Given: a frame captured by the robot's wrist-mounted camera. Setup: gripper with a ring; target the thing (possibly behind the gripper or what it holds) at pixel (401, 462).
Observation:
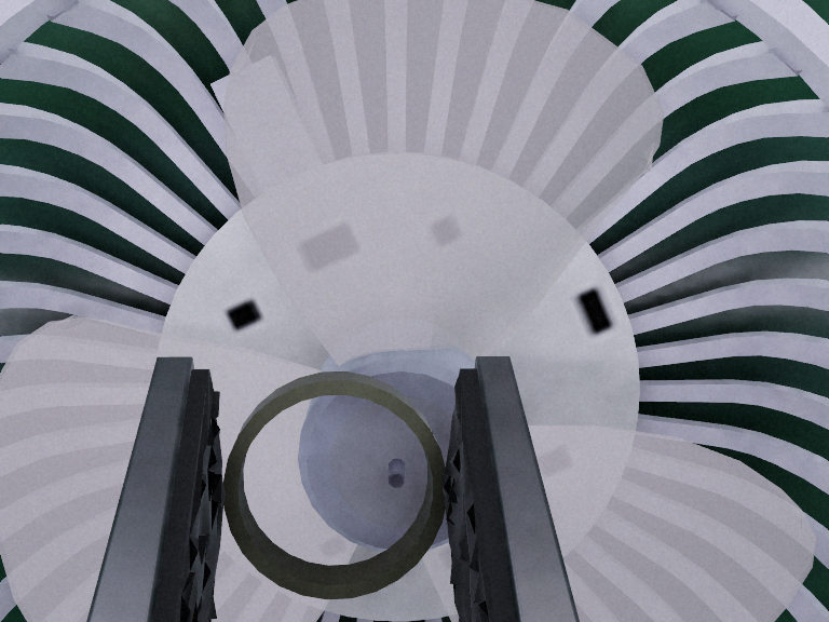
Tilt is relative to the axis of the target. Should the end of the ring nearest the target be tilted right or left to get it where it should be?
right
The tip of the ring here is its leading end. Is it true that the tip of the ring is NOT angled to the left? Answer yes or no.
no
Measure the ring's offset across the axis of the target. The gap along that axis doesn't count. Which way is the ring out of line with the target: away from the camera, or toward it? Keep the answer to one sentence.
It is out of line toward the camera.
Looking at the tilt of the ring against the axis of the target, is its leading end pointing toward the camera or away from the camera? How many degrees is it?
away, 6 degrees
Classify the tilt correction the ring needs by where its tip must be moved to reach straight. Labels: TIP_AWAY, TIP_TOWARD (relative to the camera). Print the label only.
TIP_TOWARD
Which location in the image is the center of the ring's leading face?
(336, 476)
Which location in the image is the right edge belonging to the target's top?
(500, 470)
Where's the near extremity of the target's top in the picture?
(410, 365)
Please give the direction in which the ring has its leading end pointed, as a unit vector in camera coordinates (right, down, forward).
[-0.08, -0.09, 0.99]
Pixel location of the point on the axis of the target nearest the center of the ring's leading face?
(401, 490)
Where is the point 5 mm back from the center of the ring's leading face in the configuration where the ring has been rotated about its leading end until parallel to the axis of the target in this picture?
(333, 490)
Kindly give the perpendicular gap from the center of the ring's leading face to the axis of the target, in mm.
9.0 mm
